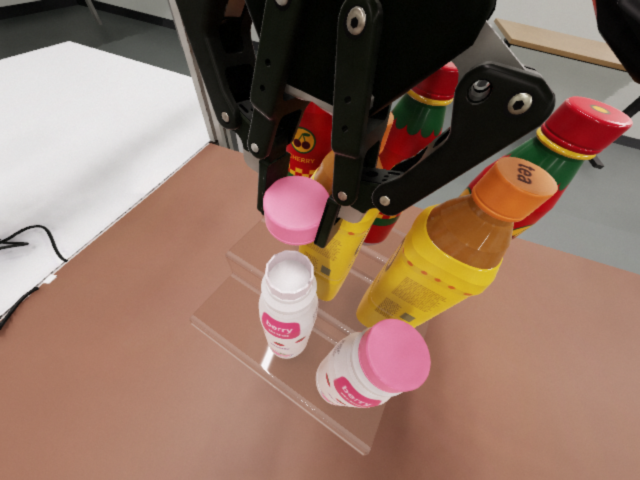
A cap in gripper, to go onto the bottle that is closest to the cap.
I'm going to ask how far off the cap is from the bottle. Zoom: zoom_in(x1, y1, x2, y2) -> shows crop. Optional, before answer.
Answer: zoom_in(210, 170, 360, 320)
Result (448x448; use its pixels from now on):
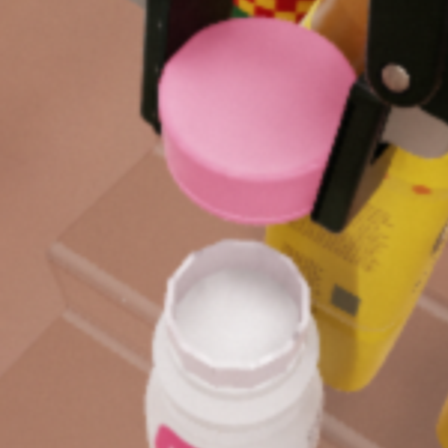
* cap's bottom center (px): (259, 145)
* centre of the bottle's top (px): (238, 300)
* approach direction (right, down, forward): [-0.12, 0.57, 0.81]
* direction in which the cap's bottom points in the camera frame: [-0.11, 0.47, 0.88]
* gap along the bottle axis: 30.6 mm
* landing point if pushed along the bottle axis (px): (255, 223)

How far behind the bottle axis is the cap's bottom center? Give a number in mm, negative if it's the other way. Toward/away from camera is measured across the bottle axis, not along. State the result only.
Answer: 21.6

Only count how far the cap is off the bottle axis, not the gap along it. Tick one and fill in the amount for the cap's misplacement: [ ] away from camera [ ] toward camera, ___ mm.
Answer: Away from camera, 21.6 mm

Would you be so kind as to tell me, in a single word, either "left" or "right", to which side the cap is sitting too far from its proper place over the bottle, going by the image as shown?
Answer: right
